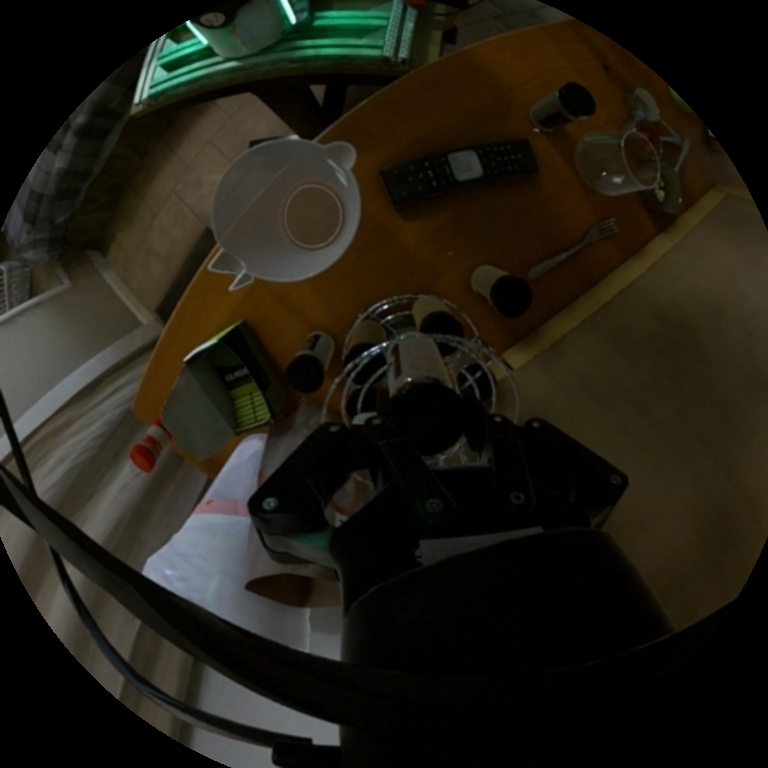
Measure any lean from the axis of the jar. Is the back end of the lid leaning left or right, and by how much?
Right, 3.3°
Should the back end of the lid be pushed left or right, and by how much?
Left, 3.3°
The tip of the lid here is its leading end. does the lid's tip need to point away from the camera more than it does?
no
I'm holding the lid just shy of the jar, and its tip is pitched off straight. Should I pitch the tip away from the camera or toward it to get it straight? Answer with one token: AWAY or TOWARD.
TOWARD
